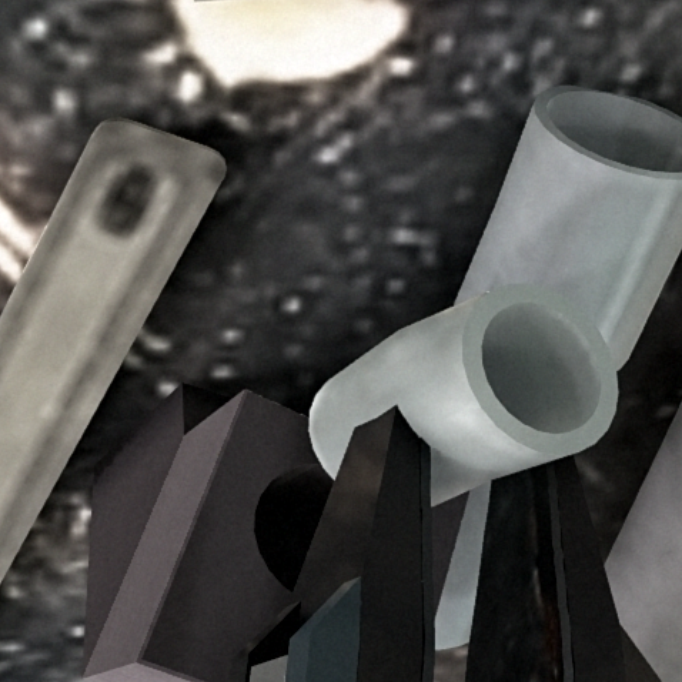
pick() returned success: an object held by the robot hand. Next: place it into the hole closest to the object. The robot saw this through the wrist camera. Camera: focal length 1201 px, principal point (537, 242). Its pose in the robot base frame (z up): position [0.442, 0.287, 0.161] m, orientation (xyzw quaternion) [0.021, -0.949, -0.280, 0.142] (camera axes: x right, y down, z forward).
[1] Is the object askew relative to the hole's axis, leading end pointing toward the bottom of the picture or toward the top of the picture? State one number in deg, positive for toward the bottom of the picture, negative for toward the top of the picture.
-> -1.4
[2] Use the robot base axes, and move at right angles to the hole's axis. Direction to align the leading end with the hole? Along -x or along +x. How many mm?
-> -x, 1 mm
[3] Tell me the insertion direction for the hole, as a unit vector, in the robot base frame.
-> [0.30, 0.77, -0.57]
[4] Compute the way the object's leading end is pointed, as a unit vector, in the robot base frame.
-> [0.30, 0.75, -0.59]
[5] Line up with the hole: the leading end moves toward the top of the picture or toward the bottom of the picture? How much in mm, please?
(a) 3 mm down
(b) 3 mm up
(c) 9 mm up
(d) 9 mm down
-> d
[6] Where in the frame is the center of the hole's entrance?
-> (334, 536)
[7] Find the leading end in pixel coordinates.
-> (388, 438)
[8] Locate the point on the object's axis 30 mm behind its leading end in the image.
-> (510, 382)
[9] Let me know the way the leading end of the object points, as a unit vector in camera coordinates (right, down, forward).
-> [-0.52, 0.33, 0.79]
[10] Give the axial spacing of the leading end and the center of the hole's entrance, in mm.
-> 22 mm
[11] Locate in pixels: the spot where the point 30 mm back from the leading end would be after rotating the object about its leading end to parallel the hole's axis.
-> (510, 374)
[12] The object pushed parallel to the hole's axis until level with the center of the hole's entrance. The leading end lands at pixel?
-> (321, 474)
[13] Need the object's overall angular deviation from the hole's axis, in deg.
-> 1.5 degrees
